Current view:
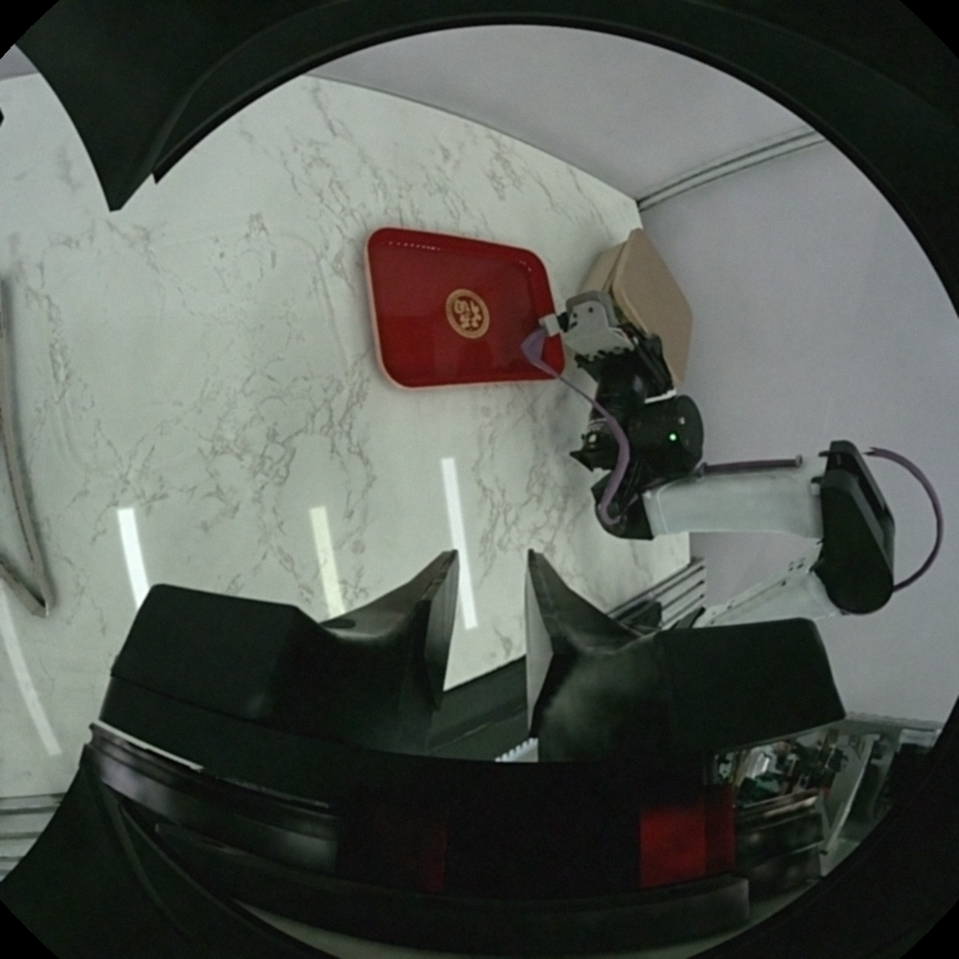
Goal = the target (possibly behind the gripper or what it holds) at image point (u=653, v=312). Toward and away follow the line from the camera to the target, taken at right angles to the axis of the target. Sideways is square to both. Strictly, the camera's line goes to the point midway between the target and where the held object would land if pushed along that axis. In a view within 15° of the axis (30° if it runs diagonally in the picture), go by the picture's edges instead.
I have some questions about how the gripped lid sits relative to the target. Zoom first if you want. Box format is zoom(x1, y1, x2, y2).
zoom(510, 130, 830, 450)
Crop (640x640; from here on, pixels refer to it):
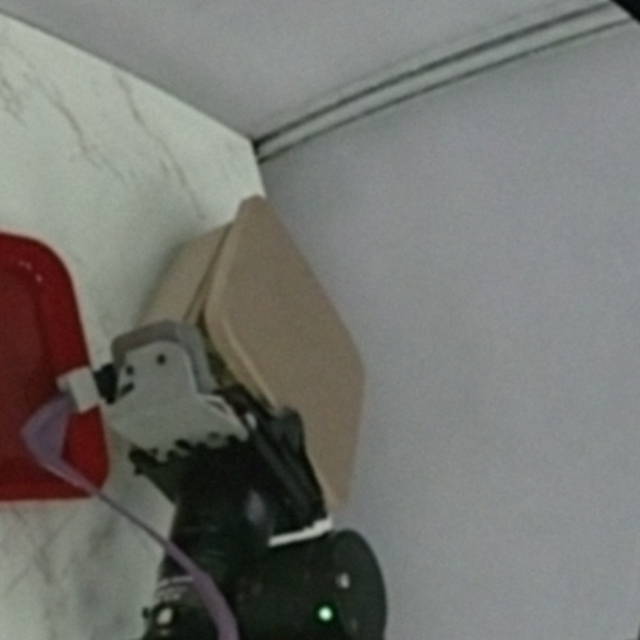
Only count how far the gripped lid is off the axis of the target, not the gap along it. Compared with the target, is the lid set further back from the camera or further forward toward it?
Further forward
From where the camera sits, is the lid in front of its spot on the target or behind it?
in front
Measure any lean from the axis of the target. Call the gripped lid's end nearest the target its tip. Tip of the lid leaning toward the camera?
Yes
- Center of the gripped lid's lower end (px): (290, 349)
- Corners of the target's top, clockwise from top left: (245, 207), (358, 381), (319, 535), (183, 342)
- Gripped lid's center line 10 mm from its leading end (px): (302, 346)
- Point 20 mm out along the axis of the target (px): (308, 356)
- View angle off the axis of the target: 63.1°
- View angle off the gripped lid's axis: 67.9°
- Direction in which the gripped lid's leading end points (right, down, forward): [-0.64, 0.06, 0.76]
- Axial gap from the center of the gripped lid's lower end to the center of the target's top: 12 mm
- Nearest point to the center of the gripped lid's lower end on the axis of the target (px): (300, 359)
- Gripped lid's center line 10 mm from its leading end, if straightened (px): (301, 346)
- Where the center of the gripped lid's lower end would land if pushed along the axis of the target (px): (276, 354)
